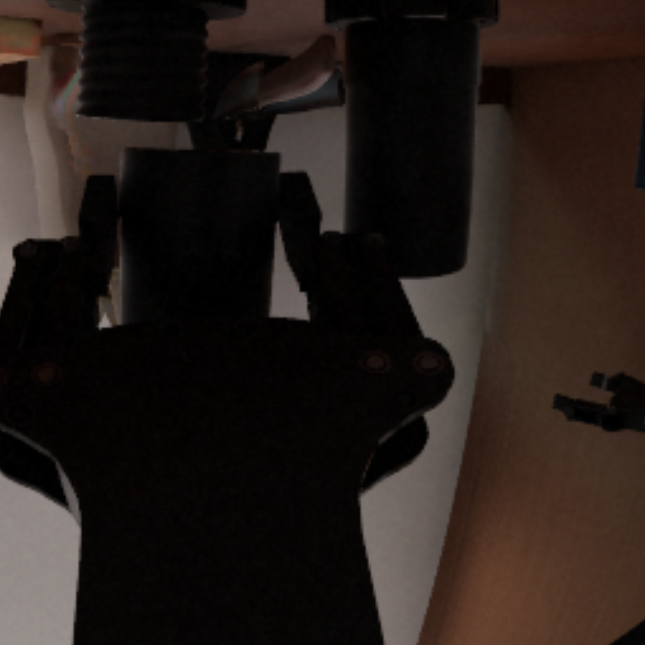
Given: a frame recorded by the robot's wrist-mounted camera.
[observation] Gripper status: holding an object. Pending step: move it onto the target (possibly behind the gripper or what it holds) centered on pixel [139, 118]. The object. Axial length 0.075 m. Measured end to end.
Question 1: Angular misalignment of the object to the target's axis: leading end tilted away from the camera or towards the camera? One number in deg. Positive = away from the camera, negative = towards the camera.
4

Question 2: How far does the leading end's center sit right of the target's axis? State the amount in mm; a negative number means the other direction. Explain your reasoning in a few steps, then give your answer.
Leading end at (201, 150), target at (139, 118)
Gap along the axis ≈ 8.0 mm
Pushed straight on, it lands at (202, 121)
Its miss has a component of 63.0 px right
Scale that way ≈ 3.68 px/mm
Offset = 63.0 / 3.68 = 17.1 mm
Answer: 17.1

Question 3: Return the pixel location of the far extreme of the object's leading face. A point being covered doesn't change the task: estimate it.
(197, 149)

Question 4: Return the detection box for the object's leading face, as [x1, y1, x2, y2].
[121, 147, 280, 152]

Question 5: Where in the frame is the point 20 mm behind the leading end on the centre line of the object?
(198, 222)

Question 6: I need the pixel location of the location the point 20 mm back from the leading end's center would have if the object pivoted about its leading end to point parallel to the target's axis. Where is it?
(198, 222)
